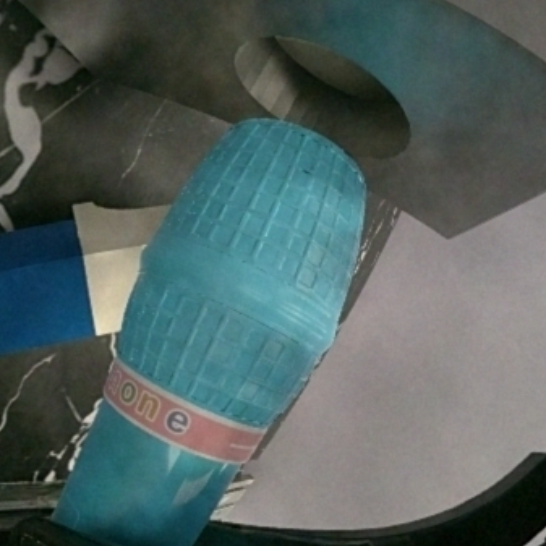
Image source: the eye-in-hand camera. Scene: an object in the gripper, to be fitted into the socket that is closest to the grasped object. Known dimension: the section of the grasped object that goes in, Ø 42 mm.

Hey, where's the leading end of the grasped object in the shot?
(297, 159)
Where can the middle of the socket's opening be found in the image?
(320, 102)
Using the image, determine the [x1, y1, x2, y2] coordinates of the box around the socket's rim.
[234, 36, 410, 158]
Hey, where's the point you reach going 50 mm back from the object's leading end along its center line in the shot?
(211, 351)
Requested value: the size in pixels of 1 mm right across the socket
4.5
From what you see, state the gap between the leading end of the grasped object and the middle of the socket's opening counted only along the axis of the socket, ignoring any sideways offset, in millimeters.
12.5 mm
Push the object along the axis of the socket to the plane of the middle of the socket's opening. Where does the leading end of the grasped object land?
(318, 119)
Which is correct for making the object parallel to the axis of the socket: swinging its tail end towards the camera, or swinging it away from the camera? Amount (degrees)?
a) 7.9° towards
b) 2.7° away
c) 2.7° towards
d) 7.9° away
d
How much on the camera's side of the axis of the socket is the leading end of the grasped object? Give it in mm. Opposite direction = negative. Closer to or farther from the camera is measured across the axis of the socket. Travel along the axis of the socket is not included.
-8.4
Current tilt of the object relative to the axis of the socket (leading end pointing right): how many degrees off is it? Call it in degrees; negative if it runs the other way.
-4.3
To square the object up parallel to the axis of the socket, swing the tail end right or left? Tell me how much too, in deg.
left, 4.3°
